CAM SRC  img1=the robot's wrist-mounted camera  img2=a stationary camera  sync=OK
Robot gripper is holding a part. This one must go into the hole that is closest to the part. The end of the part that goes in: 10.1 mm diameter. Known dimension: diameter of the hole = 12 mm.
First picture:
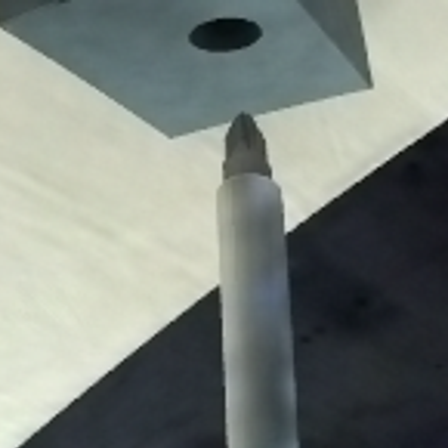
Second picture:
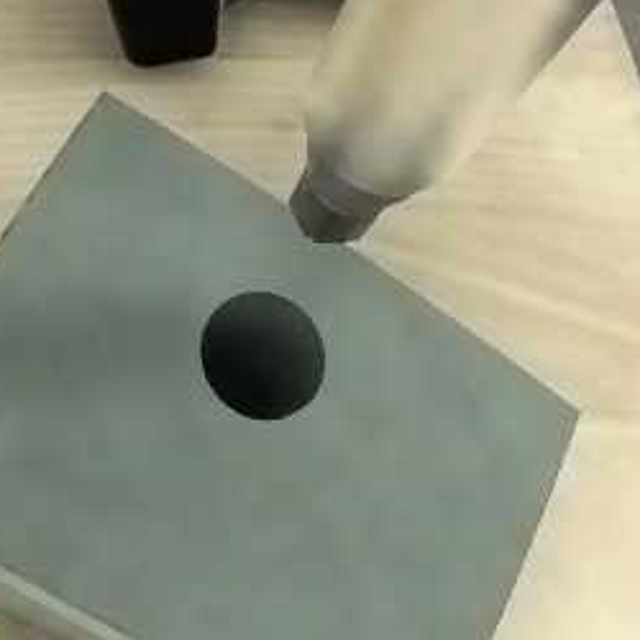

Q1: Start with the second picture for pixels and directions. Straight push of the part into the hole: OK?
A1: Not yet. Swing the part's rear end 8° right and 4° down in the image, pivoting on its leading end. Shift the part 2.9 mm right and 4.8 mm down in the image. Then slide it straight in.
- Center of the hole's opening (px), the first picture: x=225, y=35
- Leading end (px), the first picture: x=243, y=116
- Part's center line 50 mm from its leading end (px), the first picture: x=261, y=402
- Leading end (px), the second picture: x=316, y=227
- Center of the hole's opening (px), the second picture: x=264, y=355
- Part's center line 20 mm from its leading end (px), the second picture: x=417, y=71
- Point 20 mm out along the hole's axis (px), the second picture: x=362, y=291
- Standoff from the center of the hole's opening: 19.0 mm
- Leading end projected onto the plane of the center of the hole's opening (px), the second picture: x=233, y=301
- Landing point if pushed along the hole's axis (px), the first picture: x=228, y=18

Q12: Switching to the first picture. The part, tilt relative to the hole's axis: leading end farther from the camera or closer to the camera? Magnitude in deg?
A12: Farther, 8°

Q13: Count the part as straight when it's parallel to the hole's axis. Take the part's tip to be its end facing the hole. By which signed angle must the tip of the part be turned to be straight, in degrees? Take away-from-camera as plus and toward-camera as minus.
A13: -8°

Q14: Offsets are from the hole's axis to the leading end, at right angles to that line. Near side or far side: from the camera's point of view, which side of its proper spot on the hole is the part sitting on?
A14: Near side

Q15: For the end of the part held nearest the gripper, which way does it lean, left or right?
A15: left

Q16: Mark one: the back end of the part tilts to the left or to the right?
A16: left

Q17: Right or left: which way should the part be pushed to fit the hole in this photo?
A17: It should be pushed to the left.

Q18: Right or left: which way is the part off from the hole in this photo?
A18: It's off to the right.
